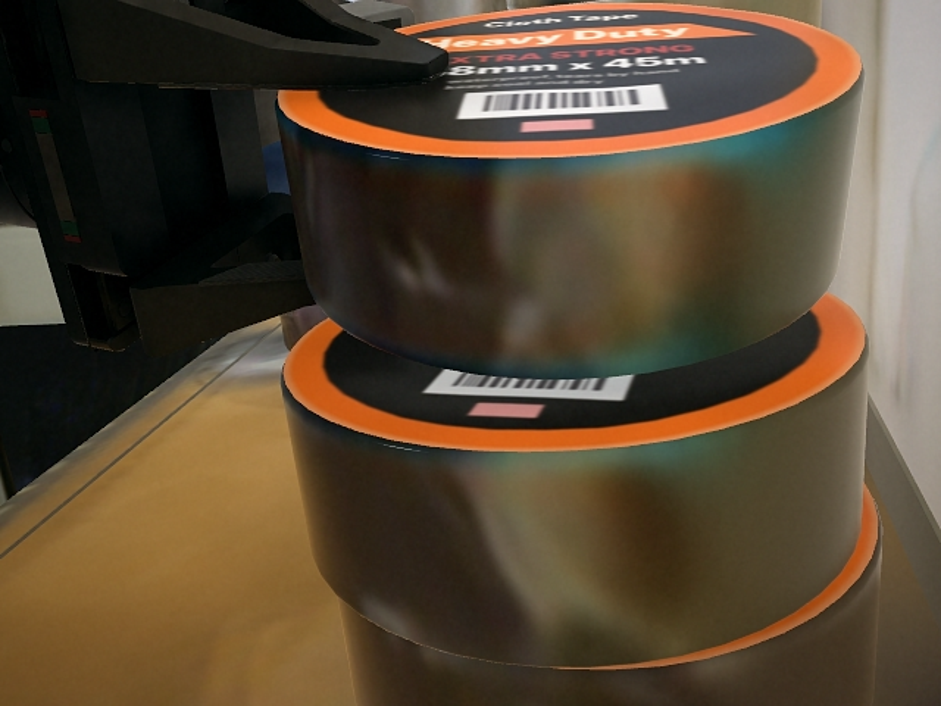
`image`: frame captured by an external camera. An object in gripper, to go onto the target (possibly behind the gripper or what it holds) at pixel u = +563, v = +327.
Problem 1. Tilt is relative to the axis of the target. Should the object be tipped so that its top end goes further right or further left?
left
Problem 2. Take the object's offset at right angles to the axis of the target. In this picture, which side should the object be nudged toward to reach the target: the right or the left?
It should be nudged toward the left.
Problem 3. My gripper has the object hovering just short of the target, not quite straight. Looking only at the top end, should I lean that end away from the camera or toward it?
Away from the camera.
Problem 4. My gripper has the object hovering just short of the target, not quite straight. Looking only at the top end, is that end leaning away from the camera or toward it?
Toward the camera.
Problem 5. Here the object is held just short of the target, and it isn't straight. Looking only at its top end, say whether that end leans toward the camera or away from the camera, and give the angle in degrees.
Toward the camera, 10.9°
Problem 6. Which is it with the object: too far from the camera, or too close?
Too far from the camera, 23.8 mm.
